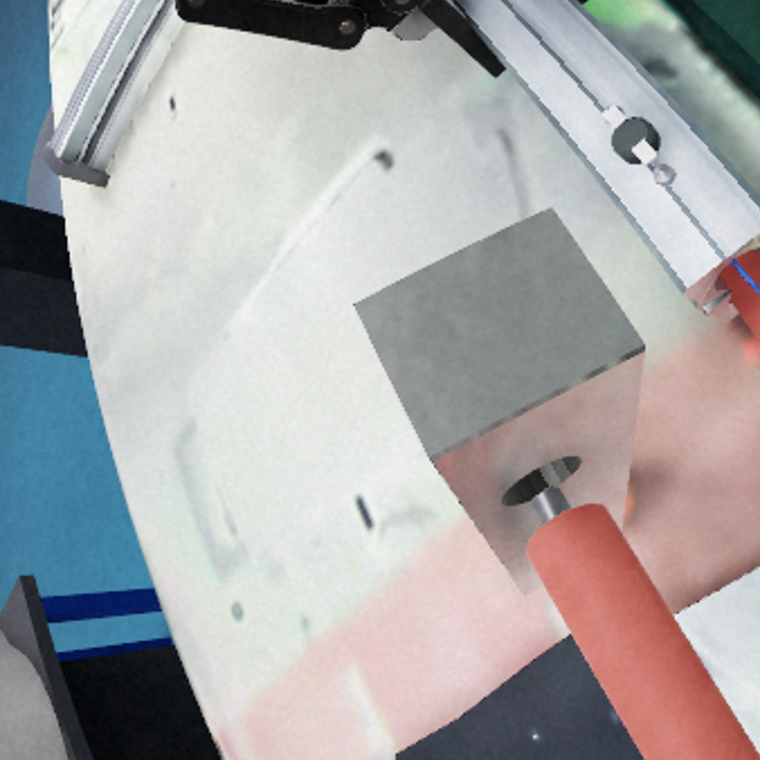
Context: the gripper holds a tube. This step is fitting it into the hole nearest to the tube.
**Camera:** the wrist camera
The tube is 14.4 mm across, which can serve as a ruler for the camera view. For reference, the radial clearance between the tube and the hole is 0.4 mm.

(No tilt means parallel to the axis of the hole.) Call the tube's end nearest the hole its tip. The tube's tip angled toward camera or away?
away
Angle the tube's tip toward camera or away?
toward
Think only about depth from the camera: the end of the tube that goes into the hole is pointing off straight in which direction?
Away from the camera
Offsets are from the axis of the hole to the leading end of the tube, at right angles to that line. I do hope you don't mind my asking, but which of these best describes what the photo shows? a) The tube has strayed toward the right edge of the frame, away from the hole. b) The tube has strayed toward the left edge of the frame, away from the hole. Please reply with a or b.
b
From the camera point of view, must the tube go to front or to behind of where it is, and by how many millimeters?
To behind, 4.4 mm
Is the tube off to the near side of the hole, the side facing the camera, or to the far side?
near
